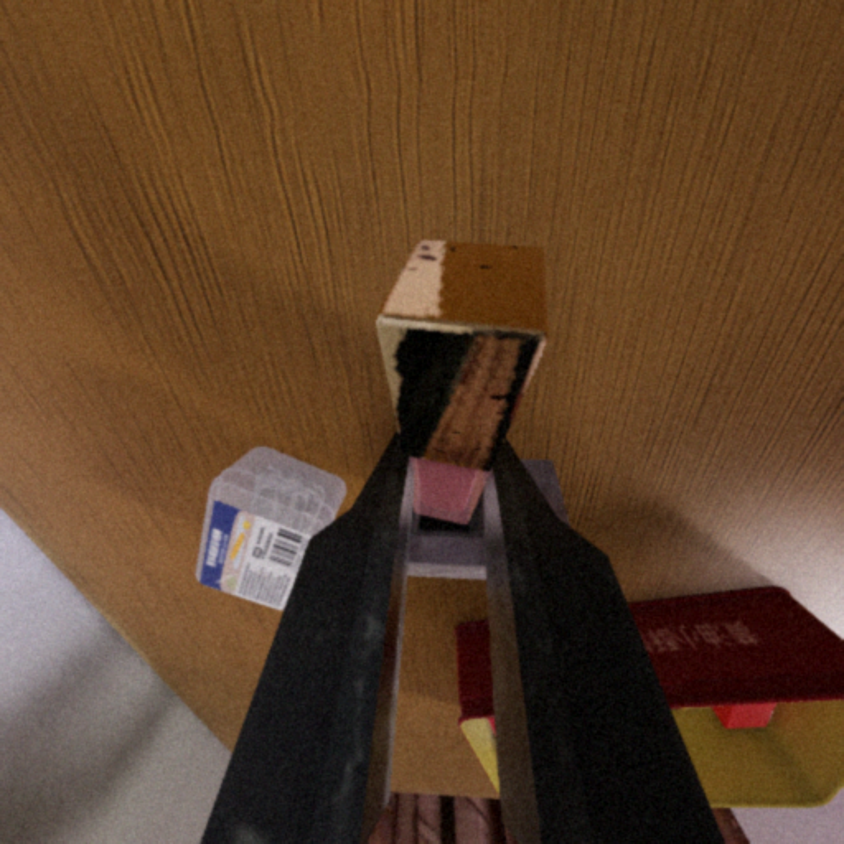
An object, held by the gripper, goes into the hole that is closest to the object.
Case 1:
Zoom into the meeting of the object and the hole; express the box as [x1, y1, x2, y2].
[260, 320, 540, 600]
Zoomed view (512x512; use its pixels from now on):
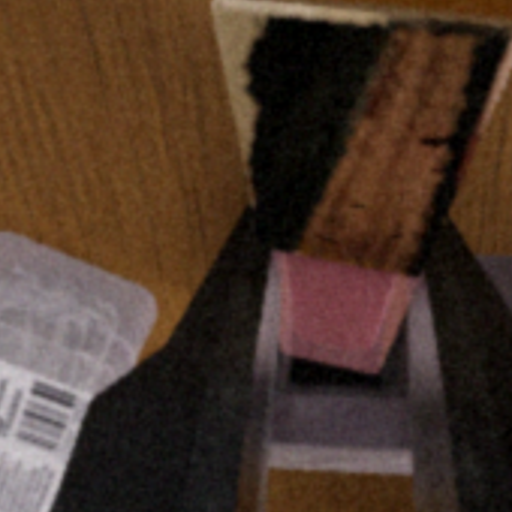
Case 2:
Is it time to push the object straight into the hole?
Not yet. Twist the object 10° anticlockwise, as seen from its rear end. Then slide it straight in.
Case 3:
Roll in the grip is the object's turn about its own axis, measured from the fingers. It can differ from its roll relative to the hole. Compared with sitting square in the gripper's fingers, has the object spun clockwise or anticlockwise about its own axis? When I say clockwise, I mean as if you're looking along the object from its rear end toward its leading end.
Clockwise
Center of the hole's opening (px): (338, 325)
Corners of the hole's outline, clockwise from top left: (287, 271), (390, 274), (398, 388), (280, 383)
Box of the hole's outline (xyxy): [280, 271, 398, 388]
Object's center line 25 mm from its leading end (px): (343, 262)
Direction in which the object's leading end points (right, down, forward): [0.03, 0.57, 0.82]
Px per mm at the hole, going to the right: 4.6
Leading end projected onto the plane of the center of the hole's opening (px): (337, 325)
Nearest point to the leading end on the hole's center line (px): (339, 314)
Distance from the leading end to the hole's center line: 0.4 mm
